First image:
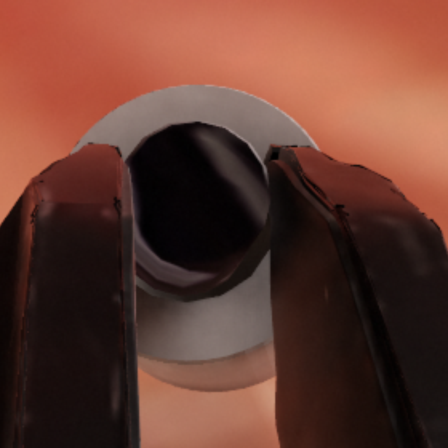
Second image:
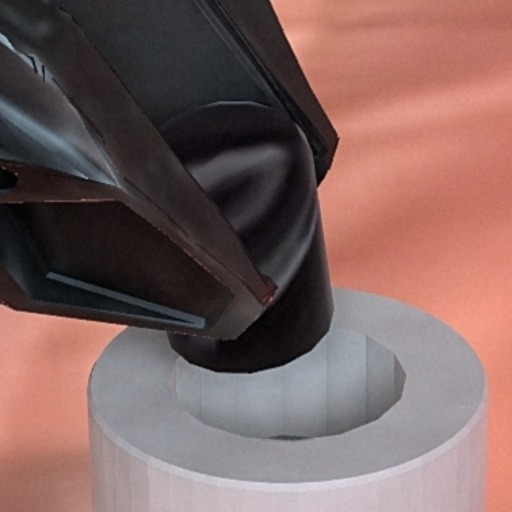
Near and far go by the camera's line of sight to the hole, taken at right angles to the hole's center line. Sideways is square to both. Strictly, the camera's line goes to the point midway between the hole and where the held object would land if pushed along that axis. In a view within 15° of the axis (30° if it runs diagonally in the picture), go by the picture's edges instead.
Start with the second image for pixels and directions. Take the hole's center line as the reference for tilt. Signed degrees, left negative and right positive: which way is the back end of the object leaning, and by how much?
-6°
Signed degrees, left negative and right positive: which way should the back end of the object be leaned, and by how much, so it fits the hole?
+6°
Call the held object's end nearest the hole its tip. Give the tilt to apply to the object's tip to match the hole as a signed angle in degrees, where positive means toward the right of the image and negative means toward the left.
-6°
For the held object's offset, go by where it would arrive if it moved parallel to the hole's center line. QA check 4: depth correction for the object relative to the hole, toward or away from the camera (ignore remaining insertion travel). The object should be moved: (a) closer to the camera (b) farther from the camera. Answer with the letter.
a
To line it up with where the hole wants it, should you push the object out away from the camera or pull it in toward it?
Pull in
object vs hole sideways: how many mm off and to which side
3 mm, left
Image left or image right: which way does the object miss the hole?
Image left
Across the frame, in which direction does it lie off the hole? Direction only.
left
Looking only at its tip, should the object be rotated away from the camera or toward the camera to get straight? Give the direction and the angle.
Toward the camera, 10°
